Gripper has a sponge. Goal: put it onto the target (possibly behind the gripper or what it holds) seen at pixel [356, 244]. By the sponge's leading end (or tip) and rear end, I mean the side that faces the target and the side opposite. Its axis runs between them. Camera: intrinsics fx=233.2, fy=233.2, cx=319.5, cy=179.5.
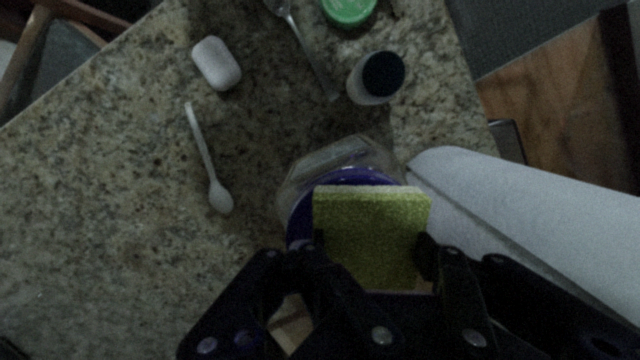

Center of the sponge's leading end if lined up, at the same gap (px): [358, 253]
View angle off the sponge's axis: 41 degrees

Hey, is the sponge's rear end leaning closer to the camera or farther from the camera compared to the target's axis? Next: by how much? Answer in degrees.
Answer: Farther, 6 degrees
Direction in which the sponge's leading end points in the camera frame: [0.02, -0.39, 0.92]
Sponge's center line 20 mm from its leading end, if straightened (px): [364, 272]
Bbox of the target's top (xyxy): [286, 177, 426, 300]

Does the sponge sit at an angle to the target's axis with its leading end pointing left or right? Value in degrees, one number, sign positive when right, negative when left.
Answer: +2

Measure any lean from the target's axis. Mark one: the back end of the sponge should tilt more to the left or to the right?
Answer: right
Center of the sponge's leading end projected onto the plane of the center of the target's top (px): [357, 244]
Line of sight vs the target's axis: 33 degrees
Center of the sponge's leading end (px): [360, 254]

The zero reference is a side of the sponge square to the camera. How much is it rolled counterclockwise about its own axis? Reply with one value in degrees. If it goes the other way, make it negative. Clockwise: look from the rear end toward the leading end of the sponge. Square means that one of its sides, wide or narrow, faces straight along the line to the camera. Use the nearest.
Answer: -13
